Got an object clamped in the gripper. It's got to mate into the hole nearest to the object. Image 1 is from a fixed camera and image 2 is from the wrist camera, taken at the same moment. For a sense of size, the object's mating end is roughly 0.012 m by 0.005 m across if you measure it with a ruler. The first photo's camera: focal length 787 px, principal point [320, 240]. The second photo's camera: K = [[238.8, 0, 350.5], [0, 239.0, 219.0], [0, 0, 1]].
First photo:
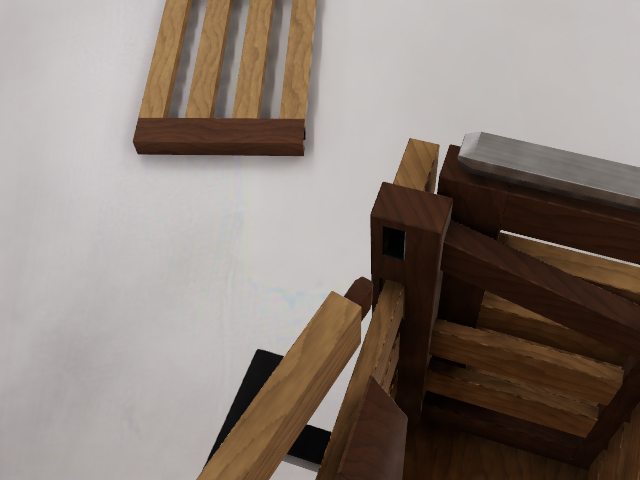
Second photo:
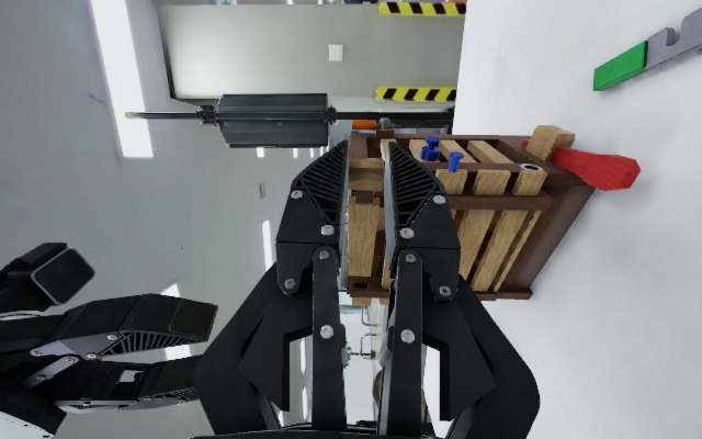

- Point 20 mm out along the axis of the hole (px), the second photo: [361, 272]
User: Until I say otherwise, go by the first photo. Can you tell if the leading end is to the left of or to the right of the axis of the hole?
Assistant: Left
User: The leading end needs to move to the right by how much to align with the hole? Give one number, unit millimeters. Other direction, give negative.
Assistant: 2.8
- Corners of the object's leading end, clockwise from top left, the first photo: [360, 273], [375, 281], [374, 301], [360, 293]
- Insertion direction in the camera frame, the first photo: [0.33, -0.81, 0.49]
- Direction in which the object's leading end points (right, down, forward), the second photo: [0.00, 0.66, 0.76]
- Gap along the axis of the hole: 16.5 mm
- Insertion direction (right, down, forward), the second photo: [-0.01, 0.82, 0.58]
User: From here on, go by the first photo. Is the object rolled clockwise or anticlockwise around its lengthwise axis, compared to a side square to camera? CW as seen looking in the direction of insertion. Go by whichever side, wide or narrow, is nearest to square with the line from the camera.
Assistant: Anticlockwise
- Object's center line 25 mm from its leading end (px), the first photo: [316, 361]
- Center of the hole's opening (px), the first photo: [394, 244]
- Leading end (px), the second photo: [359, 277]
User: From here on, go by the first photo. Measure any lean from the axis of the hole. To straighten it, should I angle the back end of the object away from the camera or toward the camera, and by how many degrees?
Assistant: Toward the camera, 2 degrees
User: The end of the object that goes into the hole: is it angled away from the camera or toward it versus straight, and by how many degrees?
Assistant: Toward the camera, 2°
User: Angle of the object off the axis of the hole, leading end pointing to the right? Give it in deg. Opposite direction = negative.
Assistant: 14
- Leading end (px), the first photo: [367, 287]
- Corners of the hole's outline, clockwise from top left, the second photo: [354, 283], [367, 283], [367, 287], [354, 287]
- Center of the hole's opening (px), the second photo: [360, 285]
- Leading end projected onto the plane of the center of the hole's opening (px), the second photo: [358, 287]
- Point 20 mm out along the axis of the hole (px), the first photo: [372, 305]
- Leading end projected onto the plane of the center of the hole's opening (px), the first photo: [385, 238]
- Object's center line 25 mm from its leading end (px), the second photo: [360, 264]
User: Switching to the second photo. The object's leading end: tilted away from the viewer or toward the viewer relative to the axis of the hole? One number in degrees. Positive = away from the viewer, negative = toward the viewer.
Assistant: 14
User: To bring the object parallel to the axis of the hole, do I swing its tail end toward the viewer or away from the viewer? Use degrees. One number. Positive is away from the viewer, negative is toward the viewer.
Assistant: 14
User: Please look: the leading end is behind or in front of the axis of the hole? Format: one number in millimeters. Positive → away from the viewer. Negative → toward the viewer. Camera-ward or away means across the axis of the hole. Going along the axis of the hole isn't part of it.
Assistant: -2.6
